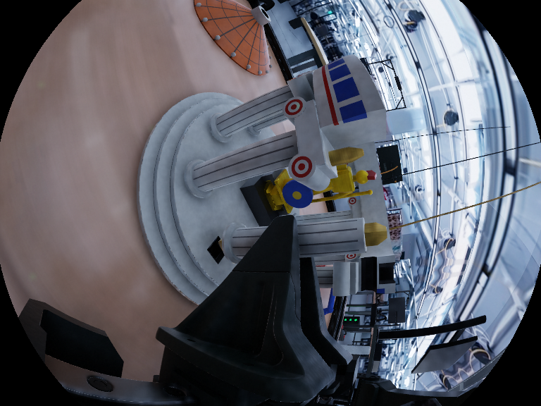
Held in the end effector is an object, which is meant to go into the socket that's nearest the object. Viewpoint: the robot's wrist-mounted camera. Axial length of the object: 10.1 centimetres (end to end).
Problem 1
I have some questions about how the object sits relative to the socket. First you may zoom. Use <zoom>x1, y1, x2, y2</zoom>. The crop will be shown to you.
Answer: <zoom>170, 190, 270, 290</zoom>
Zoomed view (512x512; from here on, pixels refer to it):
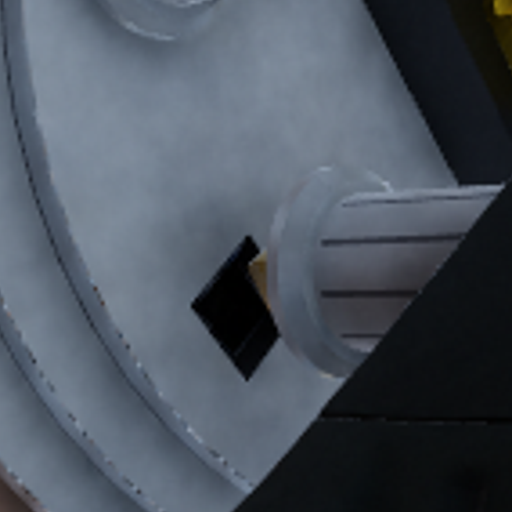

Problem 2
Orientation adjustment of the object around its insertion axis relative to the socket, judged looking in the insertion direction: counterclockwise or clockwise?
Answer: counterclockwise

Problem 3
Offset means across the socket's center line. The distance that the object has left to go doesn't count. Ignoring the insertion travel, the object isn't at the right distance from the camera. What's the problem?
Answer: It's too close to the camera.

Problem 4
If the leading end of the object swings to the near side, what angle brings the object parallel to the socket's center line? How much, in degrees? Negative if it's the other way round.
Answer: 0

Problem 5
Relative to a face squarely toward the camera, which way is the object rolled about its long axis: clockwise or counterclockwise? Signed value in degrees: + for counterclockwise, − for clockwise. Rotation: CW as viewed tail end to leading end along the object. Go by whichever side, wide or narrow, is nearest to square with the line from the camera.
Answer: 34

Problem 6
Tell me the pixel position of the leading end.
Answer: (272, 273)

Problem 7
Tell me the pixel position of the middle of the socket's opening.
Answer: (247, 307)

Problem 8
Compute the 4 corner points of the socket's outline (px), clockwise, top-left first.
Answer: (248, 237), (296, 308), (247, 377), (193, 305)

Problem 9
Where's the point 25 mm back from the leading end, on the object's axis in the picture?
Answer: (417, 271)

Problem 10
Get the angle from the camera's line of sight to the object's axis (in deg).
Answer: 44°

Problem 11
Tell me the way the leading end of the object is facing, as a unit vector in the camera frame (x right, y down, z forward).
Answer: [-0.84, 0.14, 0.52]

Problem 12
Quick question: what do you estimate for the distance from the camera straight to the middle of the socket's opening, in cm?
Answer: 14.4 cm

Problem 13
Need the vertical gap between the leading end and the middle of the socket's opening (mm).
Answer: 9.8 mm

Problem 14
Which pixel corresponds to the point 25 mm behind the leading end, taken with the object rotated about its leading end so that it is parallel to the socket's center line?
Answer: (418, 272)

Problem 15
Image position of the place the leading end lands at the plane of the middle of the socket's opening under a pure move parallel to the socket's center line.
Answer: (225, 273)
